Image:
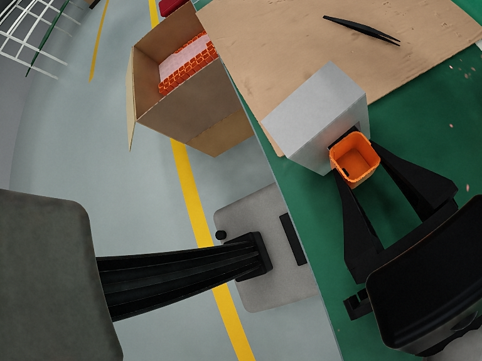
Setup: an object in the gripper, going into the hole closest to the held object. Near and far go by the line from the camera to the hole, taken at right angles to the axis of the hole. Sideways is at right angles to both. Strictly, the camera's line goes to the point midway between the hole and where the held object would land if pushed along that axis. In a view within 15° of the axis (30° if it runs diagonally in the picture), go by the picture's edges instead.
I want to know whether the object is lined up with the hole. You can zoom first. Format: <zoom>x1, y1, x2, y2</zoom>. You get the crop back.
<zoom>280, 90, 390, 200</zoom>
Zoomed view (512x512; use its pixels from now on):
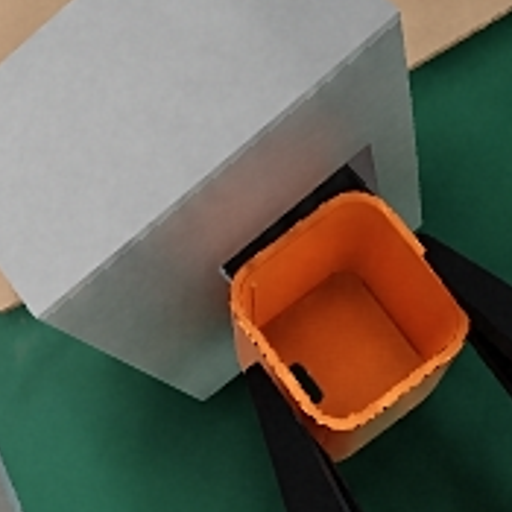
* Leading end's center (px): [287, 265]
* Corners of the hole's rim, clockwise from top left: [217, 269], [369, 142], [382, 205], [254, 310]
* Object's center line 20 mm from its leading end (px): [357, 354]
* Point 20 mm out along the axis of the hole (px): [377, 322]
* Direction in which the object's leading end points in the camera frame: [-0.47, -0.79, 0.39]
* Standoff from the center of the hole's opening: 0.002 m
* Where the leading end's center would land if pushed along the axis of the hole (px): [279, 255]

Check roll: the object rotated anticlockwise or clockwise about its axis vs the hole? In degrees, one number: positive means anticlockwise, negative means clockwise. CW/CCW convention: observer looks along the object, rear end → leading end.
-11

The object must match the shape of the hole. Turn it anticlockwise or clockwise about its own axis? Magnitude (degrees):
11 degrees anticlockwise

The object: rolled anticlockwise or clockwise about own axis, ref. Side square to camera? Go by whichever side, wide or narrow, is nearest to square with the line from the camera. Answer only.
Clockwise

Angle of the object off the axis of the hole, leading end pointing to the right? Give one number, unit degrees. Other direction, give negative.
0

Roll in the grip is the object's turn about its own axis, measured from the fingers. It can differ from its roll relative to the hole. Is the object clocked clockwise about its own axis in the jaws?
Yes
